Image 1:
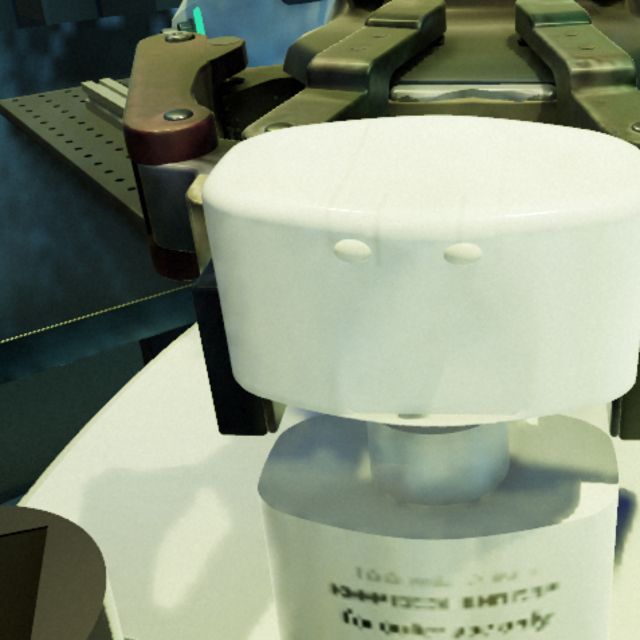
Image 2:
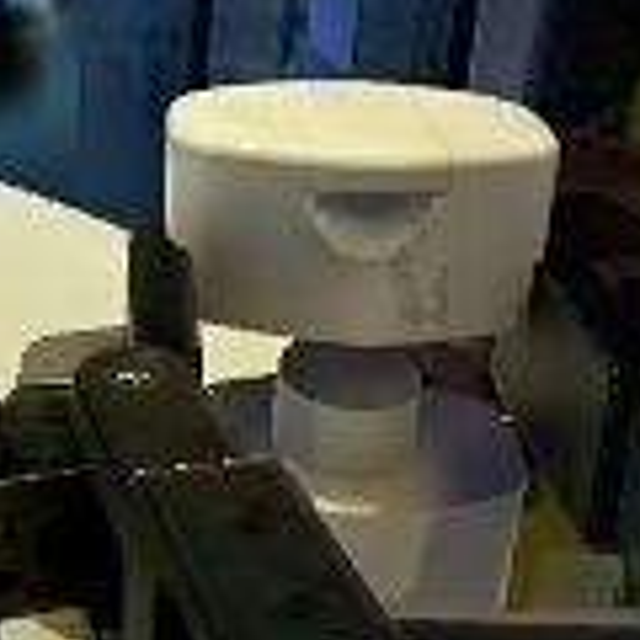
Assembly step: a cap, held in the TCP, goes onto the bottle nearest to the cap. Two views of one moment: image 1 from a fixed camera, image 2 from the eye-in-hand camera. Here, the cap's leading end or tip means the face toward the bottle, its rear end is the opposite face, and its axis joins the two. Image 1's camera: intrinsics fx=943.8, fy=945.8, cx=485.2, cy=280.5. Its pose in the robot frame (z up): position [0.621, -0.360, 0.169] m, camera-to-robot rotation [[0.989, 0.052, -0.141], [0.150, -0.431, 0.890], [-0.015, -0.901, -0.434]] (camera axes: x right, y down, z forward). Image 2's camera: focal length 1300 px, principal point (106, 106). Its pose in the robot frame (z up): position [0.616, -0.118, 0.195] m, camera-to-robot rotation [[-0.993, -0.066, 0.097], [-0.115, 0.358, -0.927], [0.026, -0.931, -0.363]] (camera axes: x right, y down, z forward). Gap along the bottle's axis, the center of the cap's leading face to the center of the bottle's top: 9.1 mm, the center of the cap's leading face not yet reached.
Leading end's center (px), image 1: (437, 347)
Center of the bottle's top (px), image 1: (437, 393)
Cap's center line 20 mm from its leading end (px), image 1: (431, 189)
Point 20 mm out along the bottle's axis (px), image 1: (430, 246)
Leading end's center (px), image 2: (344, 288)
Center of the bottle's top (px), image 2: (349, 368)
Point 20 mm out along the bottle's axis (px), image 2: (365, 226)
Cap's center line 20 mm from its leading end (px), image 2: (356, 140)
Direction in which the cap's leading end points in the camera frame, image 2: [-0.02, 0.95, 0.31]
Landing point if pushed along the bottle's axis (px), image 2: (338, 349)
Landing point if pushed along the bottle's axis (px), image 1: (439, 412)
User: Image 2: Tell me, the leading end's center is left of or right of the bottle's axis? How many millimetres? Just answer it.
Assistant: Left, 2 mm
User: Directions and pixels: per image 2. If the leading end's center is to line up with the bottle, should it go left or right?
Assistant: Right
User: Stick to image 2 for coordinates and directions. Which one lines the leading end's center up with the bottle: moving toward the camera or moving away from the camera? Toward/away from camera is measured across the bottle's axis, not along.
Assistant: Toward
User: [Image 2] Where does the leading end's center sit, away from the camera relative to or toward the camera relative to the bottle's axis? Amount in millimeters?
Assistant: Away, 4 mm
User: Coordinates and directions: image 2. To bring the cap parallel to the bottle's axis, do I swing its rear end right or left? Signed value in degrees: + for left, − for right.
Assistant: -1
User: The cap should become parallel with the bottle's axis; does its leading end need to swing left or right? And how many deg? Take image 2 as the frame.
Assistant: Left, 1°
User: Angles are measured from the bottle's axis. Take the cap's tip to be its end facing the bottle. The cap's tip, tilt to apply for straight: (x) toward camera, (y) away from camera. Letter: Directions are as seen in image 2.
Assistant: y
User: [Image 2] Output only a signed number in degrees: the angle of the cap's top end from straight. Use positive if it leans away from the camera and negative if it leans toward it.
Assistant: 3
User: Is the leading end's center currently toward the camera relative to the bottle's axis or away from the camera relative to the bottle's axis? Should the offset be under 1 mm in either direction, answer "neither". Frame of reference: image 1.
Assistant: Toward
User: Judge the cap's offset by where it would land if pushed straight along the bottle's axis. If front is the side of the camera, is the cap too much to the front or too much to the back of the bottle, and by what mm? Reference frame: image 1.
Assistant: Too much to the front, 4 mm.
